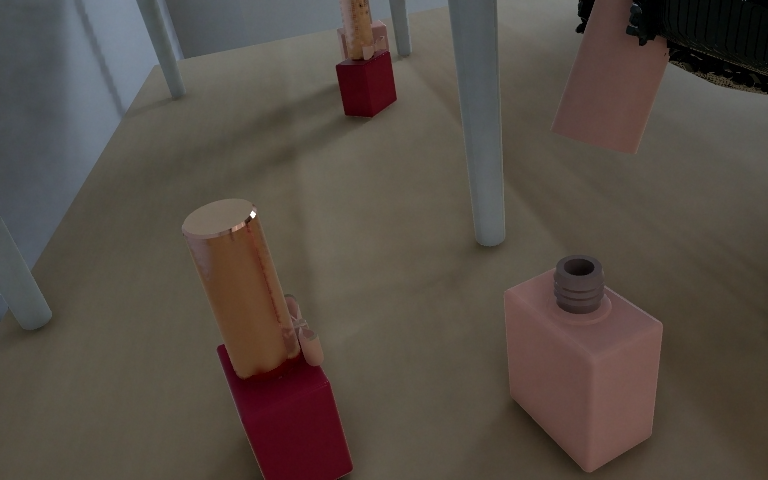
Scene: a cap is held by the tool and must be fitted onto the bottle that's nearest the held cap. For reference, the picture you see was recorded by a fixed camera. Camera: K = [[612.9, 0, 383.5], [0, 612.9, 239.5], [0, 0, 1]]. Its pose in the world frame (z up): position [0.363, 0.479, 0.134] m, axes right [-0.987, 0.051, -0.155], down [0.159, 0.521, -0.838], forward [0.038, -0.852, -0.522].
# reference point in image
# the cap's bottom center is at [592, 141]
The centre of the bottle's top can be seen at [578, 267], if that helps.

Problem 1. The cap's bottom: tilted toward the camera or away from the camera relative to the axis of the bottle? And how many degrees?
20° toward

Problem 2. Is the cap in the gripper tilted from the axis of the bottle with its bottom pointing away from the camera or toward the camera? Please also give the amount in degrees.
20° toward

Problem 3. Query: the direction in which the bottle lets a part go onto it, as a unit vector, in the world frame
[0.00, 0.00, -1.00]

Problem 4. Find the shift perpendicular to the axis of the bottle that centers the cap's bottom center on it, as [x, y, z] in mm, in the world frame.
[2.4, 0.1, 0.0]

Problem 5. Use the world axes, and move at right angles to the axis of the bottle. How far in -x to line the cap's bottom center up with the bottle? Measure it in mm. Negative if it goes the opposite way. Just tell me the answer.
-2.4

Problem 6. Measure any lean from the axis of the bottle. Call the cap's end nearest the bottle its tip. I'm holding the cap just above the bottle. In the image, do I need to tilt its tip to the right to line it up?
Yes

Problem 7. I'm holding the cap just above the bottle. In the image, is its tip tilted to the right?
No

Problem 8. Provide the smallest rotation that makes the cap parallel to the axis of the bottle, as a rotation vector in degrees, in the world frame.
[-13, 23, 0]

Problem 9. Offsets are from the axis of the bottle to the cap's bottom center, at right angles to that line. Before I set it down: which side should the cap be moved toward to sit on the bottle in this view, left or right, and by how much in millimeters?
Left, 2.3 millimeters

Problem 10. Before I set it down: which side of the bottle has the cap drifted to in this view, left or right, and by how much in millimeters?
Right, 2.3 millimeters

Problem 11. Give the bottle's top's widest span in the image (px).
47

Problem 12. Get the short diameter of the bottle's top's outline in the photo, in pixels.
26

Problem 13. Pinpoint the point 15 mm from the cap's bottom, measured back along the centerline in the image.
[618, 66]

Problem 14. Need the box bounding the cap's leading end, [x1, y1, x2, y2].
[550, 129, 636, 153]

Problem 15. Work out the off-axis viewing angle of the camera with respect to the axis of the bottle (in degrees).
55

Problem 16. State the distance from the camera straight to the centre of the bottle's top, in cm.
14.6 cm

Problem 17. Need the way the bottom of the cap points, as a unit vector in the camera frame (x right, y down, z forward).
[-0.23, 0.92, 0.30]

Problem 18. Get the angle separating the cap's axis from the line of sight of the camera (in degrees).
86

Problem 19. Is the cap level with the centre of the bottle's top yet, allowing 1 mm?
no

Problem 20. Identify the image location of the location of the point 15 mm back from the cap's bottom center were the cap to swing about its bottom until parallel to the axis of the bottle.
[594, 68]
